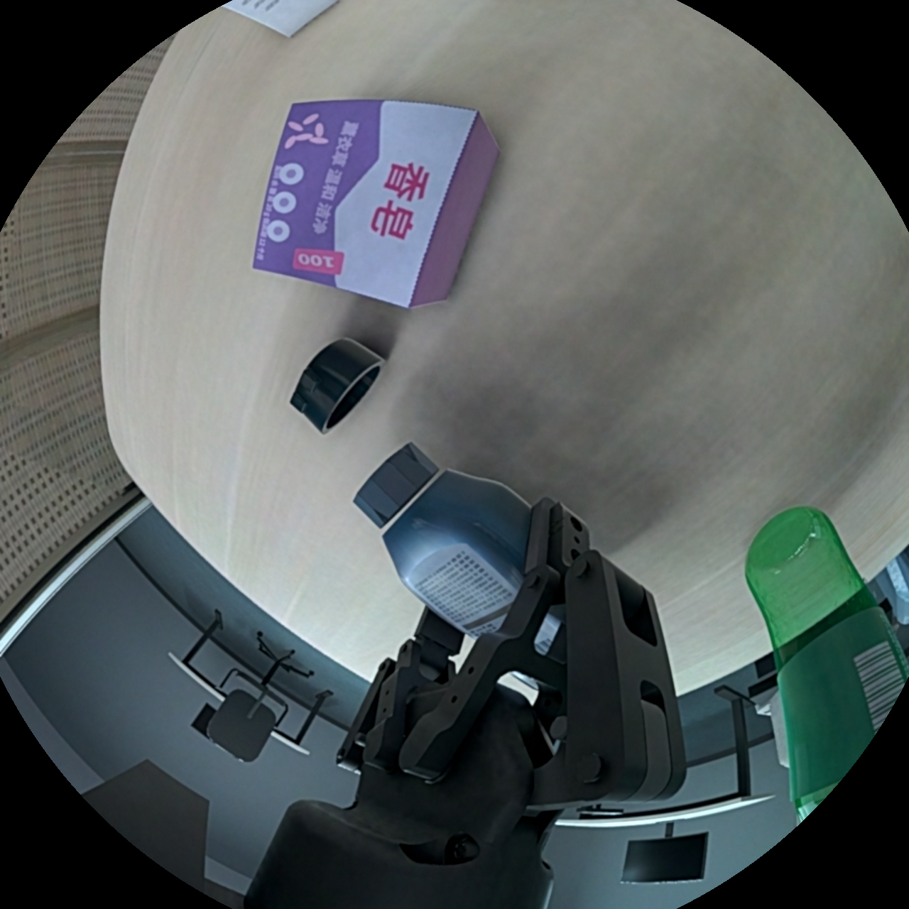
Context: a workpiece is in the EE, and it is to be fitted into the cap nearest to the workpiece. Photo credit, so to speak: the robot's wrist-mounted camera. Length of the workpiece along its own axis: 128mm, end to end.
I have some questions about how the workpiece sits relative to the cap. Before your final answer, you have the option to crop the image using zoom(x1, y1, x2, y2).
zoom(190, 270, 630, 710)
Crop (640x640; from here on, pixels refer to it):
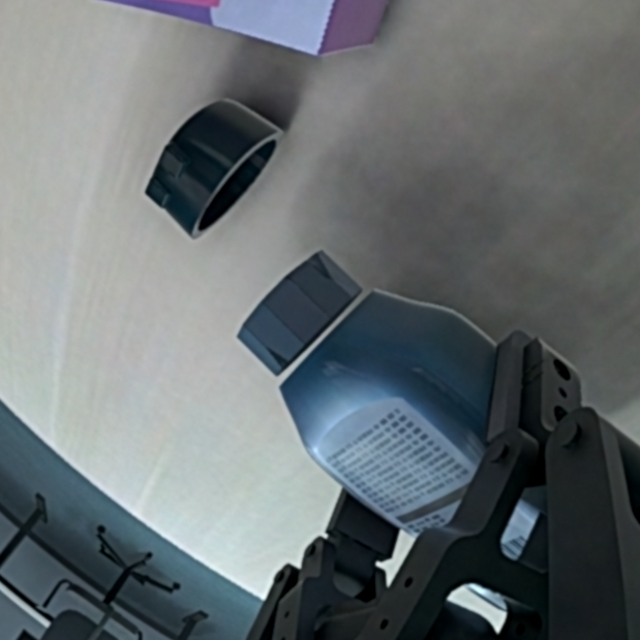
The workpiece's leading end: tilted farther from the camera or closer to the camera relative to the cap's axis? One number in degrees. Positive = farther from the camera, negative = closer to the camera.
10
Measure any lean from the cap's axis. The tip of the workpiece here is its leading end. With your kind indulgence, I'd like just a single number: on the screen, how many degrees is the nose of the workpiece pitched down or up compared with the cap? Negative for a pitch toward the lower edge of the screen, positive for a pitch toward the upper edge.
+5°
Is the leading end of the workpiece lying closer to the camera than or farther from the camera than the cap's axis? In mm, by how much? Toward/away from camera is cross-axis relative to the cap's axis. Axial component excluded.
1.2 mm closer
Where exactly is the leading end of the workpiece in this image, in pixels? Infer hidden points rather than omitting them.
(280, 294)
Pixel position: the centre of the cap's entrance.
(237, 185)
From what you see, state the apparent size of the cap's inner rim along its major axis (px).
118
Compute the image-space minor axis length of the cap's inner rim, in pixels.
22
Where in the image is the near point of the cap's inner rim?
(230, 174)
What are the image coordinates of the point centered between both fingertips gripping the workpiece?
(451, 416)
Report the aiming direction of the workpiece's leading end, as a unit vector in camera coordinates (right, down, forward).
[-0.72, -0.70, 0.04]
